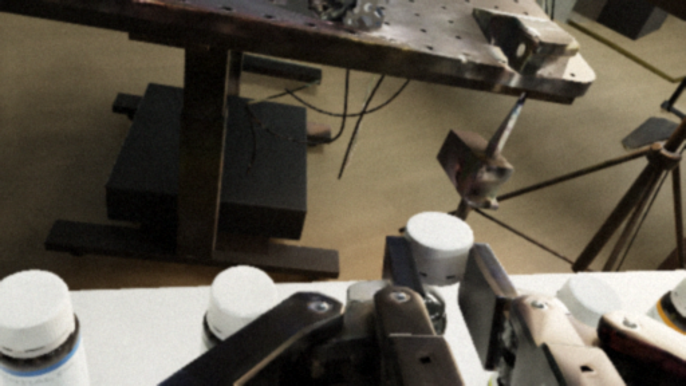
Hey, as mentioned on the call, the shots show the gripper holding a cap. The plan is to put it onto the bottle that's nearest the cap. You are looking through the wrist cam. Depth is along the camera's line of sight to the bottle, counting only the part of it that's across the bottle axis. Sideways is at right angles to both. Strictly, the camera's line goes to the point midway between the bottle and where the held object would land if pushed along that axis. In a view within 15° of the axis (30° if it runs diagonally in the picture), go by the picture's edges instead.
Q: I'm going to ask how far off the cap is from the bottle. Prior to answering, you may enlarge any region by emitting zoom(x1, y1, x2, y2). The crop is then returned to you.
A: zoom(360, 206, 540, 386)
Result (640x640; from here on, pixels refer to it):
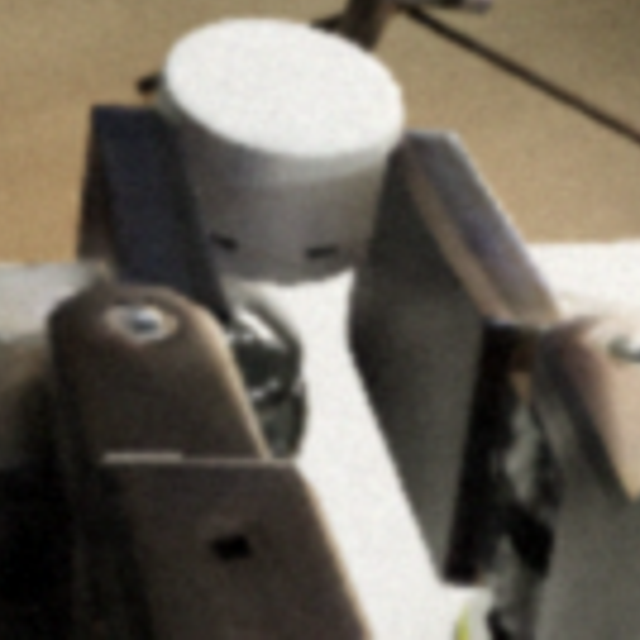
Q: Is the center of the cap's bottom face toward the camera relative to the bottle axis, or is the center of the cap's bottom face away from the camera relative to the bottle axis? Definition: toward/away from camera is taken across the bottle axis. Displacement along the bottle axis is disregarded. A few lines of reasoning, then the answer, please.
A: Lower end at [257, 208], bottle at [227, 332]
Gap along the axis ≈ 24.2 mm
Pushed straight on, it lands at [178, 370]
Its miss has a component of 56.3 px toward the camera
Scale that way ≈ 7.53 px/mm
Offset = 56.3 / 7.53 = 7.5 mm
Answer: toward
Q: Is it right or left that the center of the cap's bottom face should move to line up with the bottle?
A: right
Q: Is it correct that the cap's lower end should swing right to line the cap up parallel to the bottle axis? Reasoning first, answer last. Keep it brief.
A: Lower end at [257, 208]
10 mm back along its center line: [276, 118]
If it were straight, that would be at [295, 132]
The difference has a component of 23.7 px left
At about 11.78 px/mm, that's 23.7 / 11.78 = 2.0 mm
Its upper end leans asin(2.0 / 10) = 12° that way, so its lower end points right
Answer: no
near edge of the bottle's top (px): [200, 387]
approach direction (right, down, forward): [-0.22, 0.74, 0.64]
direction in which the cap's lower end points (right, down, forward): [-0.07, 0.85, 0.52]
